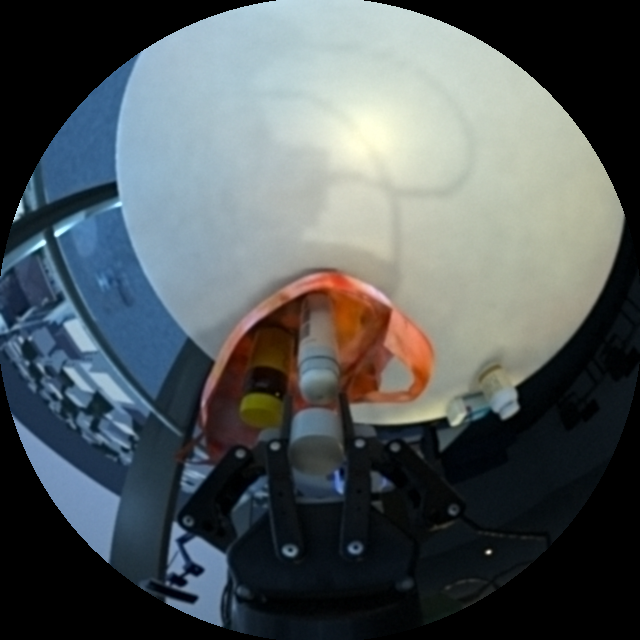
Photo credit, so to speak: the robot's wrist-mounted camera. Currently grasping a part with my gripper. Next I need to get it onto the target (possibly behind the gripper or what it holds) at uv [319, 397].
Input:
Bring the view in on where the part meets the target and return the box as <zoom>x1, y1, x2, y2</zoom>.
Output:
<zoom>260, 380, 370, 490</zoom>
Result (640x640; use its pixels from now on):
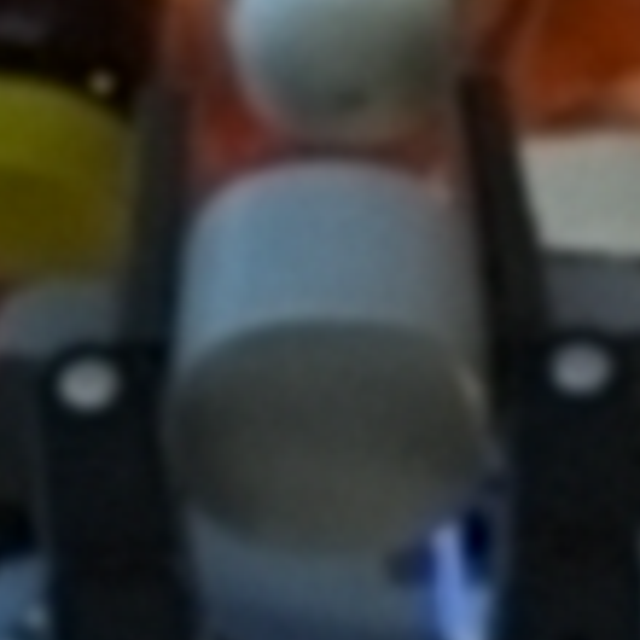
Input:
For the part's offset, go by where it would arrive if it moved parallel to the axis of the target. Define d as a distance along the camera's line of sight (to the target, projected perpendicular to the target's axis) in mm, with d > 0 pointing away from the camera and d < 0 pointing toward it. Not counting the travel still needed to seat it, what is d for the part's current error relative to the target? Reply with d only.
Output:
3.9
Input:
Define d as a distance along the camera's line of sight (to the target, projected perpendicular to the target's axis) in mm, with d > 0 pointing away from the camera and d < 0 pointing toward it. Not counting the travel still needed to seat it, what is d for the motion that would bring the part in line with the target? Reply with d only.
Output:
-3.9
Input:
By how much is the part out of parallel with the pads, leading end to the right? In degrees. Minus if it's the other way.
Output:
2
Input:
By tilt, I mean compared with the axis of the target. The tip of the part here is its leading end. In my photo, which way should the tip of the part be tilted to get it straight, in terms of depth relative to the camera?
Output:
Toward the camera
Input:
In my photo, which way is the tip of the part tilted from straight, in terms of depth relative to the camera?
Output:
Away from the camera
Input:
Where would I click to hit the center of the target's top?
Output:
(346, 102)
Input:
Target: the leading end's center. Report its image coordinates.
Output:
(331, 306)
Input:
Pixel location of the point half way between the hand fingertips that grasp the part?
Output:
(324, 130)
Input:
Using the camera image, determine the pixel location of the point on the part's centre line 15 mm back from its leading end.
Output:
(332, 411)
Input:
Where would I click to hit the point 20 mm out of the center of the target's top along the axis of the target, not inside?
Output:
(349, 252)
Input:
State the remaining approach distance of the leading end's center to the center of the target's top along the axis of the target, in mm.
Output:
24.8 mm
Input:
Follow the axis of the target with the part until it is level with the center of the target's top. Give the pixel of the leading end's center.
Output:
(329, 120)
